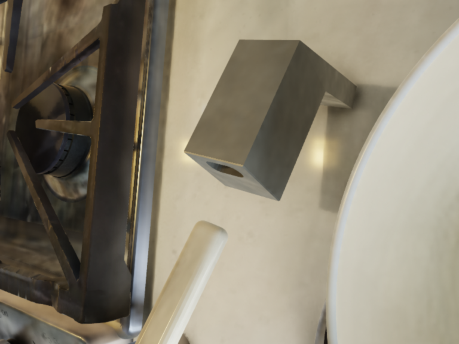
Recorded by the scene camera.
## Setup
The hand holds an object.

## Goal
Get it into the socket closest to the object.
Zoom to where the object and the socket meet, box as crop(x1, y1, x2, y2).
crop(140, 114, 370, 344)
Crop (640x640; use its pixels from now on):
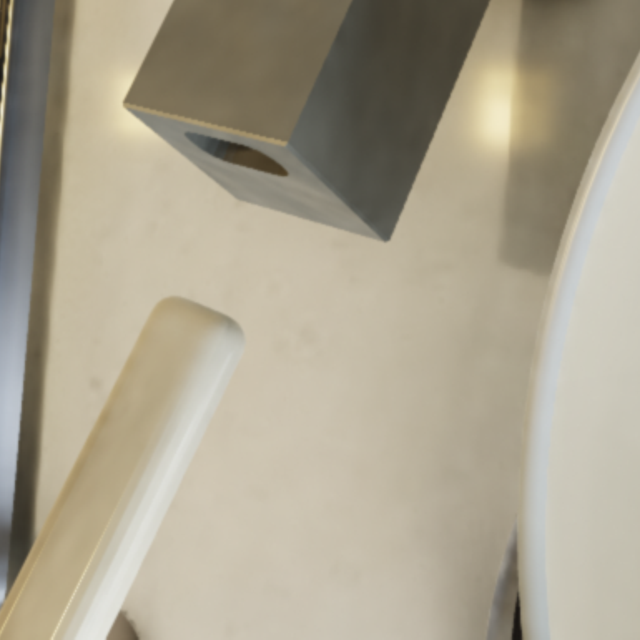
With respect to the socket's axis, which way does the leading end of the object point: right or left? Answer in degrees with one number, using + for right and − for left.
1
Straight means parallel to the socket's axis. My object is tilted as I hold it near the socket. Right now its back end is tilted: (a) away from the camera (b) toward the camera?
a
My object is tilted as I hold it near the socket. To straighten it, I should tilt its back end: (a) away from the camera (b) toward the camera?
b
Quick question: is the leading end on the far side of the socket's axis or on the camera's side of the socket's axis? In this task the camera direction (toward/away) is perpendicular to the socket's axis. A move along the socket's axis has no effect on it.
Far side
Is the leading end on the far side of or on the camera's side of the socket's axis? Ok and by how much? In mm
Far side, 4.8 mm
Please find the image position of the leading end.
[208, 307]
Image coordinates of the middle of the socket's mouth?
[235, 154]
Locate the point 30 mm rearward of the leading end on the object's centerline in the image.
[113, 507]
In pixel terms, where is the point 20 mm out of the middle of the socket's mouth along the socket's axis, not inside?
[176, 282]
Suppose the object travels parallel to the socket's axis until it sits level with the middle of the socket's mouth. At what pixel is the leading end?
[267, 177]
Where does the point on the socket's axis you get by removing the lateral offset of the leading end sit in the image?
[173, 288]
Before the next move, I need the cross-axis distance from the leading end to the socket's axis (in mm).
7.3 mm
